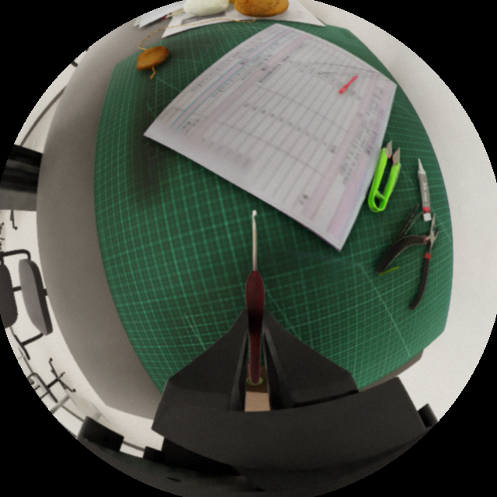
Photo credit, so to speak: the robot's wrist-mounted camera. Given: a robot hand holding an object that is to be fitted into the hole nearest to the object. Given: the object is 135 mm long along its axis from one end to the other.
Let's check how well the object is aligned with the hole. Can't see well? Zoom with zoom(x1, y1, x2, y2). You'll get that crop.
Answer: zoom(230, 320, 330, 420)
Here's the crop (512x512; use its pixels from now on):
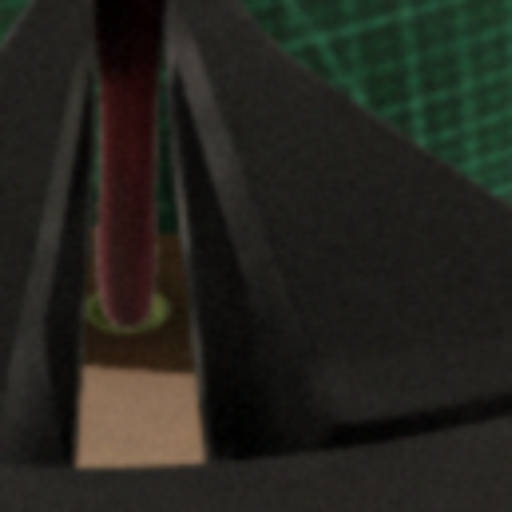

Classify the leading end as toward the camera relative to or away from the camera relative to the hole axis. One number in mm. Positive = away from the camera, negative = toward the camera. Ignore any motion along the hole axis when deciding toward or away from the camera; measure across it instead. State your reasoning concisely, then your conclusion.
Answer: Leading end at (127, 320), hole at (127, 308)
Gap along the axis ≈ 2.9 mm
Pushed straight in, it lands at (127, 330)
Its miss has a component of 21.8 px toward the camera
Scale that way ≈ 4.01 px/mm
Offset = 21.8 / 4.01 = 5.4 mm
=> -5.4

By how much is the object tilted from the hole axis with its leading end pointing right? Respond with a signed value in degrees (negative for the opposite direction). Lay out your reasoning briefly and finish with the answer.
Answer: Leading end at (127, 320)
50 mm back along its center line: (128, 98)
If it were straight, that would be at (131, 83)
The difference has a component of 2.5 px left
At about 7.34 px/mm, that's 2.5 / 7.34 = 0.3 mm
Its rear end leans asin(0.3 / 50) = 0° that way
=> 0

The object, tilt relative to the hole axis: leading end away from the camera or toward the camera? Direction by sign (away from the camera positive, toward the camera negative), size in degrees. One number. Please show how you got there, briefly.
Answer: If it were straight, the object would be seen about 42° from end-on
It's seen about 38° from end-on
Its rear end leans 42 - 38 = 4° toward the camera, so its leading end points away from the camera
=> 4

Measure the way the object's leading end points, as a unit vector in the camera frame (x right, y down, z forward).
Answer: [0.01, 0.99, 0.15]

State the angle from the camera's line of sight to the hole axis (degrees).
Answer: 43

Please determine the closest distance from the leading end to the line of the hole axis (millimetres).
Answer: 5.4
